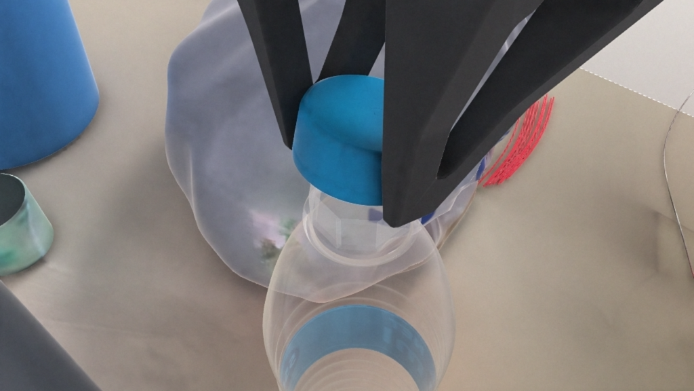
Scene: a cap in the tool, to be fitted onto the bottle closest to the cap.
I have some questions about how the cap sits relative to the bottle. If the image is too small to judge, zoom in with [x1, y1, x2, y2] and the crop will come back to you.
[250, 70, 460, 280]
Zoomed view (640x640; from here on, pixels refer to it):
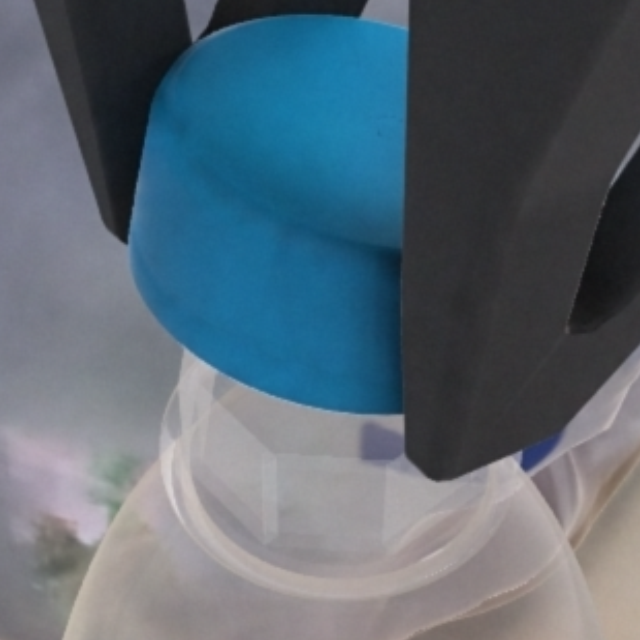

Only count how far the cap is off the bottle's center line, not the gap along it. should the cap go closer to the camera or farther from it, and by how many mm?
closer to the camera, 2 mm

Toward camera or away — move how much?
2 mm toward the camera.

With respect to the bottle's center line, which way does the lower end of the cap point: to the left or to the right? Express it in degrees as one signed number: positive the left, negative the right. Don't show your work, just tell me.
10.3

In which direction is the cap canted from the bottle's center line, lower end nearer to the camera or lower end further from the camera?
Nearer

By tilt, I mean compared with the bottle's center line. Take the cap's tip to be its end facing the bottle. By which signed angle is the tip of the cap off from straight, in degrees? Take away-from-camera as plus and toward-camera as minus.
-9.1°
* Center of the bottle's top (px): (342, 345)
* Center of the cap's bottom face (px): (334, 274)
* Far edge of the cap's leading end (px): (332, 155)
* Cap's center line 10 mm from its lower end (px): (361, 170)
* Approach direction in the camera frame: [0.00, 0.64, 0.77]
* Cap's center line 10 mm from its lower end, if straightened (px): (336, 182)
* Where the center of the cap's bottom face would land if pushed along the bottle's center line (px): (333, 328)
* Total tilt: 13.8 degrees
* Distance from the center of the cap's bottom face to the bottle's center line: 2 mm
